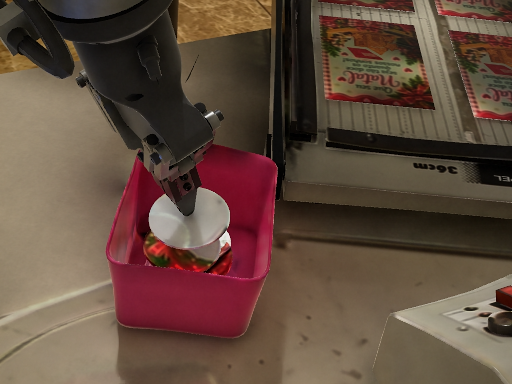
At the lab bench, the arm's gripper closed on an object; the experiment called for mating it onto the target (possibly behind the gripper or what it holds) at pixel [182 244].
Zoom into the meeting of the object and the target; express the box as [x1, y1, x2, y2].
[120, 170, 290, 340]
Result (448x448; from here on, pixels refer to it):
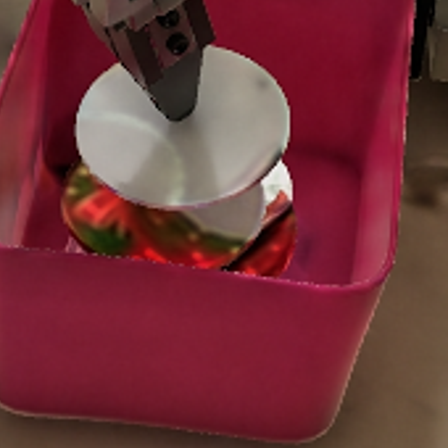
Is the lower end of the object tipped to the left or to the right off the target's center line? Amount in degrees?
right, 5 deg
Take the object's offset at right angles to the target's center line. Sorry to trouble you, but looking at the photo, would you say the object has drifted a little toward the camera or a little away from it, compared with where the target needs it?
toward
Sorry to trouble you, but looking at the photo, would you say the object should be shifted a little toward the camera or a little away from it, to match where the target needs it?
away
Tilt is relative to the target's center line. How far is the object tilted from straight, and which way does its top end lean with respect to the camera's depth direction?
6 degrees, top end toward the camera
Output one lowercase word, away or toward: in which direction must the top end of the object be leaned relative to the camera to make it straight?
away
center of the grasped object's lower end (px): (183, 127)
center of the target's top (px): (163, 195)
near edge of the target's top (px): (158, 271)
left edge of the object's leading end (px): (76, 127)
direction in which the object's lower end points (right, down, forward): [-0.01, 0.68, 0.73]
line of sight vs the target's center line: 45 deg
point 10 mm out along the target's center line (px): (165, 168)
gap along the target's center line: 30 mm
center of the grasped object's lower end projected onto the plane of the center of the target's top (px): (177, 212)
